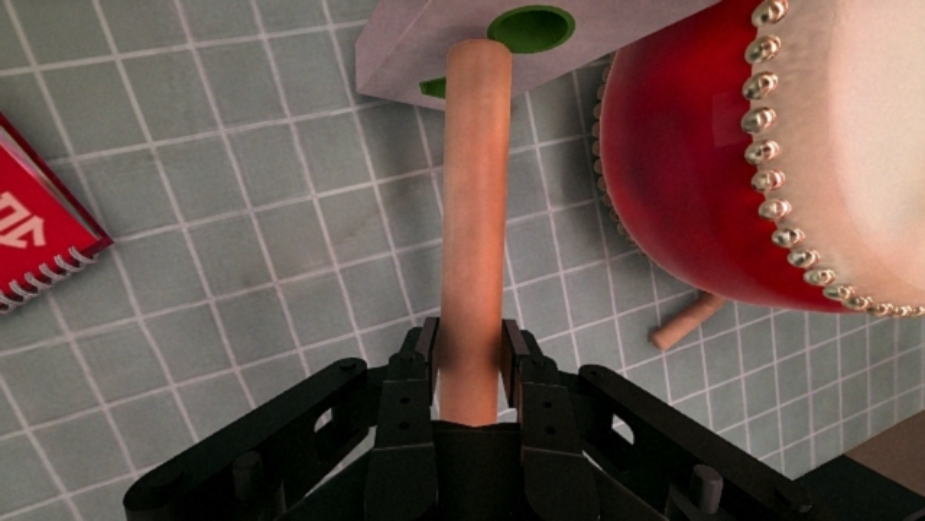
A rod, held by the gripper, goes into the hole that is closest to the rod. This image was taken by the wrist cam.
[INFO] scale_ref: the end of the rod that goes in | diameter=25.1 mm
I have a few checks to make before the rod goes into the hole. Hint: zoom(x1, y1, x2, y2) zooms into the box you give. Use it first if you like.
zoom(300, 0, 640, 340)
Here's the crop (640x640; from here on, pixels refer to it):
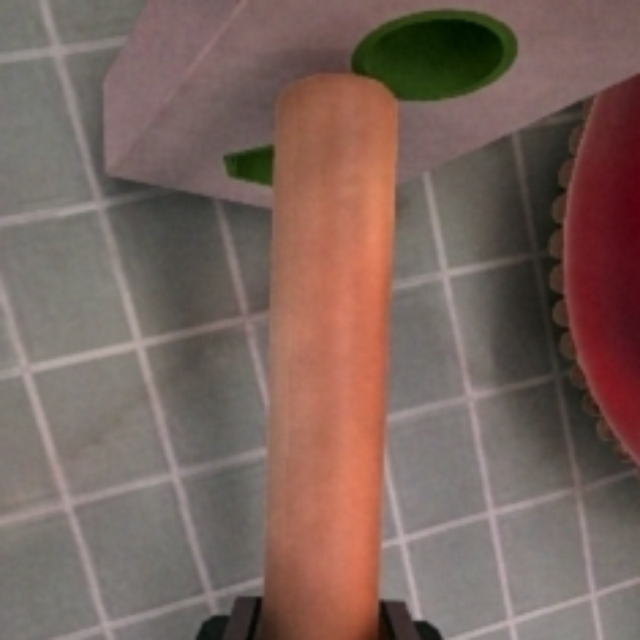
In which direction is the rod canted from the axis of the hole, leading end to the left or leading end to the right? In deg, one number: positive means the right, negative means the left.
1
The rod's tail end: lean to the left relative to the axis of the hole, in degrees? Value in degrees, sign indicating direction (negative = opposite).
1
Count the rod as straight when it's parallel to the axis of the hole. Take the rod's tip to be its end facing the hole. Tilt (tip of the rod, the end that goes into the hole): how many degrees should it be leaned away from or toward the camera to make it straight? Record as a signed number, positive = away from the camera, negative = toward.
5°
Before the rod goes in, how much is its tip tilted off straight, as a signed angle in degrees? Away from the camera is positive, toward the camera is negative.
-5°
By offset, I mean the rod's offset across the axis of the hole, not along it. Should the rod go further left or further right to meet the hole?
right
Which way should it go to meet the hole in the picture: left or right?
Right
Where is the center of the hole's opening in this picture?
(432, 61)
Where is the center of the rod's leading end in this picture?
(336, 94)
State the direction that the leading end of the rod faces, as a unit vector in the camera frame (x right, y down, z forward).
[0.02, -0.98, -0.21]
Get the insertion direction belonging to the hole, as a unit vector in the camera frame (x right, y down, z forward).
[0.01, -0.99, -0.13]
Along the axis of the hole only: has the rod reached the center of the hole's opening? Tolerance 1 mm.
no
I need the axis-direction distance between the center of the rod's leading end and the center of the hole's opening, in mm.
6.2
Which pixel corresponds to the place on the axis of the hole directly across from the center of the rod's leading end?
(431, 94)
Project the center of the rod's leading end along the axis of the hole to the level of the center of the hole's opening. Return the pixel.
(337, 61)
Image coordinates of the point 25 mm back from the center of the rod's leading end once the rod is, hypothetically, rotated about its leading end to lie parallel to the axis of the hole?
(334, 223)
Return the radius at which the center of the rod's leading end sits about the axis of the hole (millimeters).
19.0
